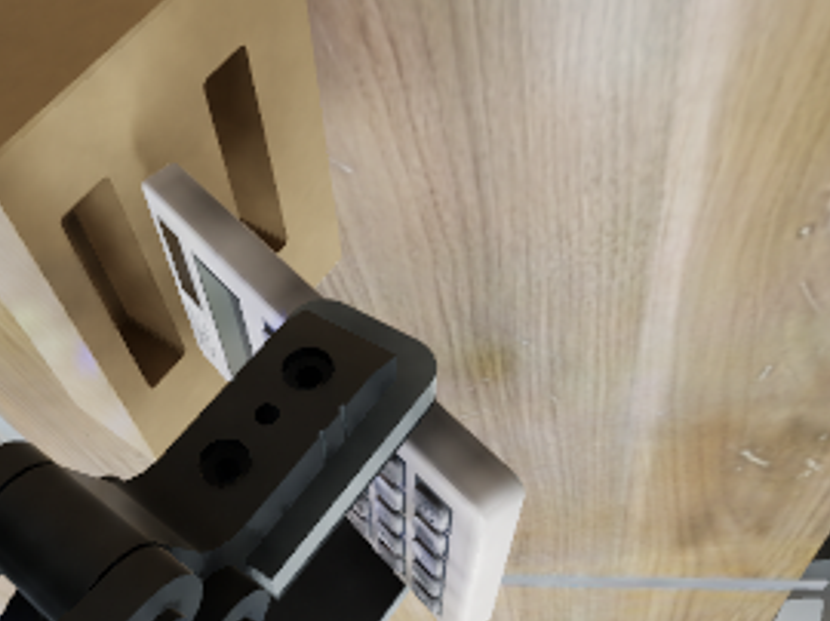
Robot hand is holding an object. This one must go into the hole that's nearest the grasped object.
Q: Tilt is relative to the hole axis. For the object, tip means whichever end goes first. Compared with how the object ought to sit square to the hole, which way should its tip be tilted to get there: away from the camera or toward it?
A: Toward it

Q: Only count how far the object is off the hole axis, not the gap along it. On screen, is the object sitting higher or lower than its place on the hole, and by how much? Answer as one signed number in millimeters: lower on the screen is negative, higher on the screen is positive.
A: +11.6 mm

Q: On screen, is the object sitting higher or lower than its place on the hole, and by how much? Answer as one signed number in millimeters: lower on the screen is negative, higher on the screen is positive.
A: +11.6 mm

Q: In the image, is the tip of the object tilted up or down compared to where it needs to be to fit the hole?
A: up

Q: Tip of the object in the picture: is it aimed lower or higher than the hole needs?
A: higher

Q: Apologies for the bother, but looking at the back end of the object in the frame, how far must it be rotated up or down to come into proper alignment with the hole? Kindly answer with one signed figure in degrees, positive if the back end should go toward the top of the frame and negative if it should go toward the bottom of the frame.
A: +15°

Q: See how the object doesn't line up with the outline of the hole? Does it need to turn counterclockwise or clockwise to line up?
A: counterclockwise
